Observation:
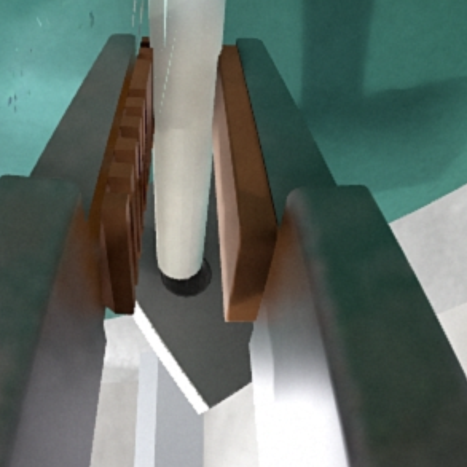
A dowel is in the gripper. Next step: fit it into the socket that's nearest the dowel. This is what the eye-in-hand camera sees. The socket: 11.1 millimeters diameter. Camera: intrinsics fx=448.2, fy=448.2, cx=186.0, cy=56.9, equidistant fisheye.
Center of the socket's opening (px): [186, 273]
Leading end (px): [179, 262]
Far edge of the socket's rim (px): [187, 252]
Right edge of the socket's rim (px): [210, 274]
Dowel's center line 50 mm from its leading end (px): [184, 101]
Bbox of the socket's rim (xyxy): [162, 252, 210, 295]
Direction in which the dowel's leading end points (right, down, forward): [-0.03, 0.83, 0.55]
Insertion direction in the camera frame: [-0.02, 0.73, 0.68]
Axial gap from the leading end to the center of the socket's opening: 1.5 mm
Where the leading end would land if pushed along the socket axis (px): [179, 264]
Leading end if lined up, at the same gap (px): [186, 271]
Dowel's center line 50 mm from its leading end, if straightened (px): [183, 140]
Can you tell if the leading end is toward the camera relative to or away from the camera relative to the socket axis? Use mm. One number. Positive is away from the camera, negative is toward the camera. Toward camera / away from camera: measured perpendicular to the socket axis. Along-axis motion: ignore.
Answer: 2.4
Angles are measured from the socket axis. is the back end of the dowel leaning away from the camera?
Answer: yes
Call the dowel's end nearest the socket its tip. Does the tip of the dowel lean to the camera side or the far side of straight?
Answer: It leans to the camera side, by 9°.
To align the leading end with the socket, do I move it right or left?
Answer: Right
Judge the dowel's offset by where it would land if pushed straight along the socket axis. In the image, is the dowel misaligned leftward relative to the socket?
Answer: Yes
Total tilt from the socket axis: 9°
